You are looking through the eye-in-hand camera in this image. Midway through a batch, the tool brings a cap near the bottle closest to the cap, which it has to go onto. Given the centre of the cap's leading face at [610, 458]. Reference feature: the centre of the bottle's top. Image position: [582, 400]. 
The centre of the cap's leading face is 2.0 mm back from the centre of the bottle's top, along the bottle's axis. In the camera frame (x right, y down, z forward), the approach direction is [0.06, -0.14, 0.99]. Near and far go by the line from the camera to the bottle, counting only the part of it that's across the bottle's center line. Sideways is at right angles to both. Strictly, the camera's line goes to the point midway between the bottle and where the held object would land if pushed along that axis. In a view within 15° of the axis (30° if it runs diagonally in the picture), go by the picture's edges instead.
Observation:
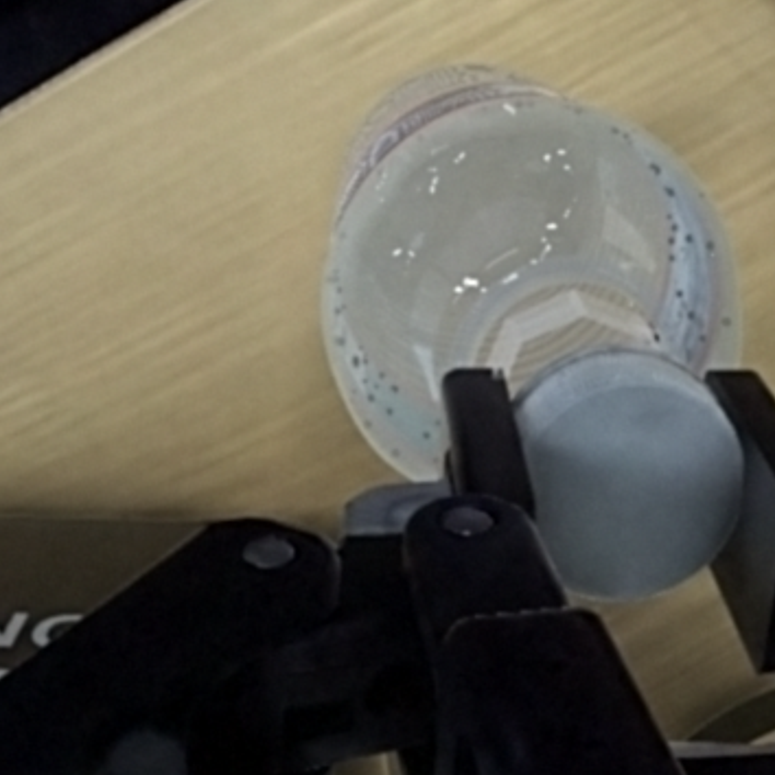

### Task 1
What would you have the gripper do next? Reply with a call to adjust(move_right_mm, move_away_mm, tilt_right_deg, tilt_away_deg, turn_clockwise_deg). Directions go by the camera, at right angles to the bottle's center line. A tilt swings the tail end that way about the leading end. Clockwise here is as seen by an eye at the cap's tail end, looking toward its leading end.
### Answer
adjust(0.3, -7.6, 0, 0, 0)
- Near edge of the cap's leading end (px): [556, 358]
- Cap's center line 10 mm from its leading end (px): [626, 487]
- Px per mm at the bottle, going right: 8.4
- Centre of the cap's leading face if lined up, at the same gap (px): [584, 405]
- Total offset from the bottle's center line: 0.8 cm
